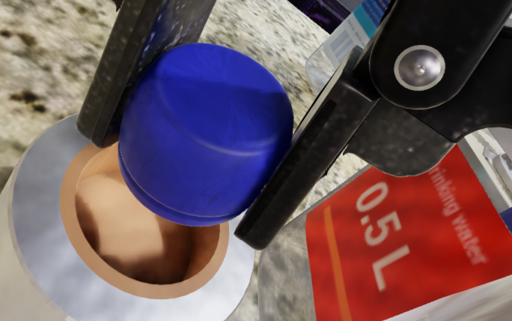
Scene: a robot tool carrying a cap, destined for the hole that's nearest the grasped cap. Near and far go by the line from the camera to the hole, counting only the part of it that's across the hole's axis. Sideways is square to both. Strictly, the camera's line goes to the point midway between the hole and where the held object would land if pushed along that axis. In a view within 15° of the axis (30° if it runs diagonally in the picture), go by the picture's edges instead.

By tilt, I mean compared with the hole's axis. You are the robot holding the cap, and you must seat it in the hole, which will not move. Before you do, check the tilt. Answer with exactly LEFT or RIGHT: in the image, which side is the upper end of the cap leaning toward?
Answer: LEFT
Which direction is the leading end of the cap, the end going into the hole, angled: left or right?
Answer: right
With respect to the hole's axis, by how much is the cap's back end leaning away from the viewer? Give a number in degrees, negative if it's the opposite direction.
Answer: -11
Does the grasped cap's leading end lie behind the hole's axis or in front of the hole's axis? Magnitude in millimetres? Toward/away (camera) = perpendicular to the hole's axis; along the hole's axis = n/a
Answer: Behind, 1.9 mm
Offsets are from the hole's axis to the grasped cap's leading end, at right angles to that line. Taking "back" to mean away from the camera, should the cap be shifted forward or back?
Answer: forward
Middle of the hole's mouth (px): [155, 205]
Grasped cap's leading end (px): [191, 163]
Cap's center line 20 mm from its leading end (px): [223, 99]
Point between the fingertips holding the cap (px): [189, 165]
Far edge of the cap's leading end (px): [224, 125]
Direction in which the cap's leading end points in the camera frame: [-0.41, 0.65, 0.64]
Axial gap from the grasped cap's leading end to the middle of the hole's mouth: 14.8 mm
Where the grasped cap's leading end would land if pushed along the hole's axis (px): [157, 198]
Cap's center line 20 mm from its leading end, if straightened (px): [247, 103]
